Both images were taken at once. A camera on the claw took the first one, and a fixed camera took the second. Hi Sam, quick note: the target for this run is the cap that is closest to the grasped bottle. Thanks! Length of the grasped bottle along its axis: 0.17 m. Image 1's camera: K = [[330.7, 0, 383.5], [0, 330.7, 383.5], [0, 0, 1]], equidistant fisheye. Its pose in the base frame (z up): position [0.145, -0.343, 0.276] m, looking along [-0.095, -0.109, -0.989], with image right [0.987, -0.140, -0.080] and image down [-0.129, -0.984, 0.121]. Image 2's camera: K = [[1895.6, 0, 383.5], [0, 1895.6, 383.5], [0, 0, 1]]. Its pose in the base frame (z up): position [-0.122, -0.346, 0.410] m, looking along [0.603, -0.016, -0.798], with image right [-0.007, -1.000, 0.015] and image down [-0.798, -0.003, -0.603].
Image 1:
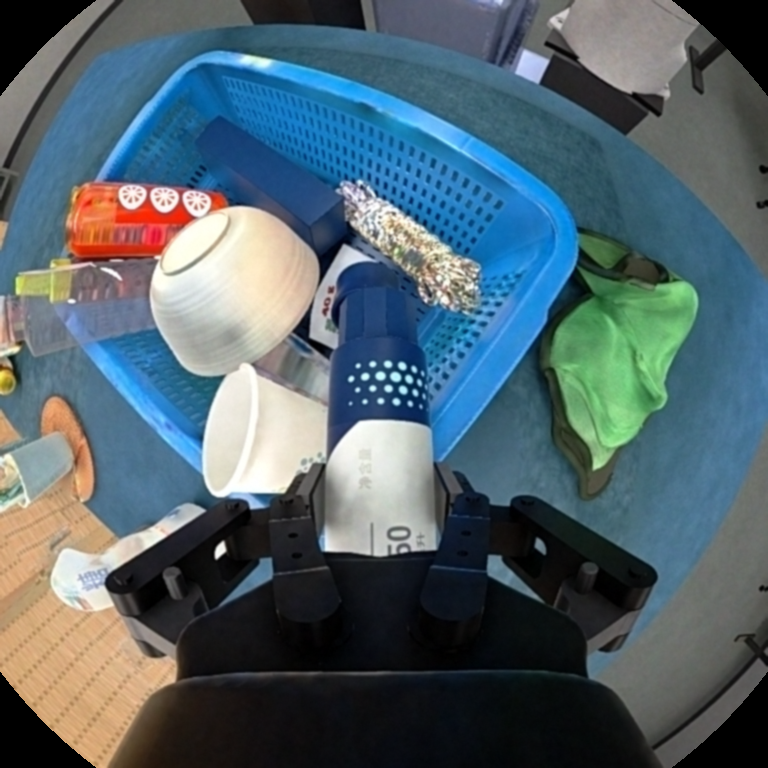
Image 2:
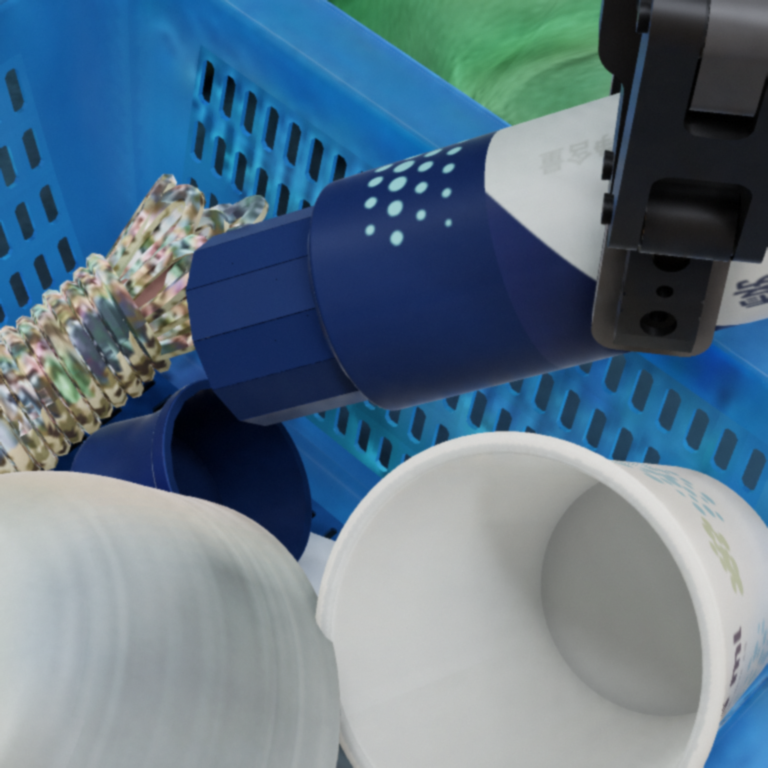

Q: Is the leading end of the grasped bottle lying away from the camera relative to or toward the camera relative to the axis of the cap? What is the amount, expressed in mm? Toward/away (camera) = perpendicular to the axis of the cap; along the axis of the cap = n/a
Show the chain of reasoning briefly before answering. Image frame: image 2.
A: Image 2: leading end at [239, 331], cap at [240, 477]
Image 1: leading end at [378, 309], cap at [366, 316]
Let g be the gap along the axis, d the offset away from image 2's camera, and s the offset downward in image 2
s ≈ -29.0 mm
In image 2 it looks 12.2 mm out along the axis: 0.78 g + 0.63 d + 0.03 s = 12.2
In image 1 it looks 6.3 mm across the axis (right is positive): 0.85 d - 0.52 s = 6.3
Solving: g = 25.1 mm, d = -10.3 mm
So: 10.3 mm toward
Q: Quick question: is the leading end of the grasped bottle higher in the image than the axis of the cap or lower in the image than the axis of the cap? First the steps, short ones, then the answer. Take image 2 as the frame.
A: Leading end at [239, 331], cap at [240, 477]
Gap along the axis ≈ 25.0 mm
Pushed straight in, it lands at [157, 372]
Its miss has a component of 130.6 px up in the image
Scale that way ≈ 4.5 px/mm
Offset = 130.6 / 4.5 = 29.0 mm
So: Higher
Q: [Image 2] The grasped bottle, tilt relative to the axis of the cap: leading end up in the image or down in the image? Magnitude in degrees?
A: 9 deg up
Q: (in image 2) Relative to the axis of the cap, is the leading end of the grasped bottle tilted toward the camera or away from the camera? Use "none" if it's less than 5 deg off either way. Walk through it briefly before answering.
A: If it were straight, the grasped bottle would be seen about 53° from end-on
It's seen about 62° from end-on
Its back end leans 62 - 53 = 9° away from the camera, so its leading end points toward the camera
So: Toward
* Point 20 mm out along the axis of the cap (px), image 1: [364, 338]
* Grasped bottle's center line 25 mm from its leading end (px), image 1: [378, 349]
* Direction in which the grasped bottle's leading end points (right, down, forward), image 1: [-0.01, -0.93, 0.37]
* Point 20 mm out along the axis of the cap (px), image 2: [305, 448]
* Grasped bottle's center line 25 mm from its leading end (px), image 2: [342, 302]
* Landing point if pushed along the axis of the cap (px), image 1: [379, 281]
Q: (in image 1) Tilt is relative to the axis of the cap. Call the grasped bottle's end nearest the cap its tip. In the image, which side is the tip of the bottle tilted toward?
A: Left
